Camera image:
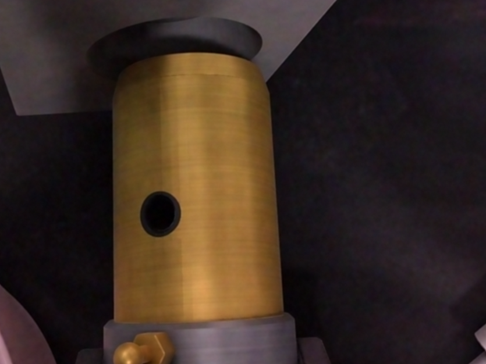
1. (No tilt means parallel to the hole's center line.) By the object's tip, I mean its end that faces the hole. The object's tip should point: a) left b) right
a
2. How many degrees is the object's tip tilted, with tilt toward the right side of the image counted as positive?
4°
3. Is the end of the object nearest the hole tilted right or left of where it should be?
right
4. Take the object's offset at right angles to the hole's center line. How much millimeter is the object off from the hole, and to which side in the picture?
4.1 mm to the right
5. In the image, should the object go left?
Yes
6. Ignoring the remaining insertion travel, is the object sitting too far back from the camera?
Yes.
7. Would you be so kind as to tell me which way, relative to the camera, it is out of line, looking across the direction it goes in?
Away from the camera
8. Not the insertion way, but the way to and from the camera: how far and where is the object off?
15.3 mm too far from the camera
